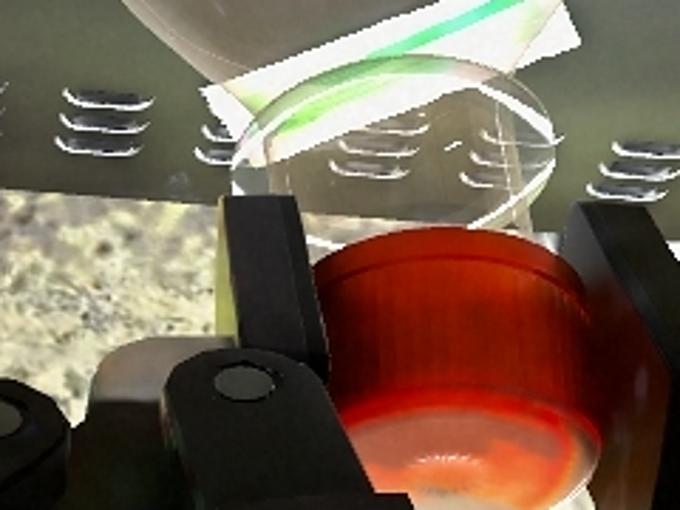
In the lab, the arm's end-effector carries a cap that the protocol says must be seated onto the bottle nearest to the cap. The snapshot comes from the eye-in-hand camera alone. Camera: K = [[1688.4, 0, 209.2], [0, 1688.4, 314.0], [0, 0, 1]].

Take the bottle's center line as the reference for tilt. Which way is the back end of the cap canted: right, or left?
It's canted left.

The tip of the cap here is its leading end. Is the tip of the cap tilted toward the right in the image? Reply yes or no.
yes

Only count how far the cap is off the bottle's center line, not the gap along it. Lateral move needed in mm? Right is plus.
-1.6 mm

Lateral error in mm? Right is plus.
1.6 mm

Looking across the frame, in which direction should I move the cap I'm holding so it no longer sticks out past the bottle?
To the left.
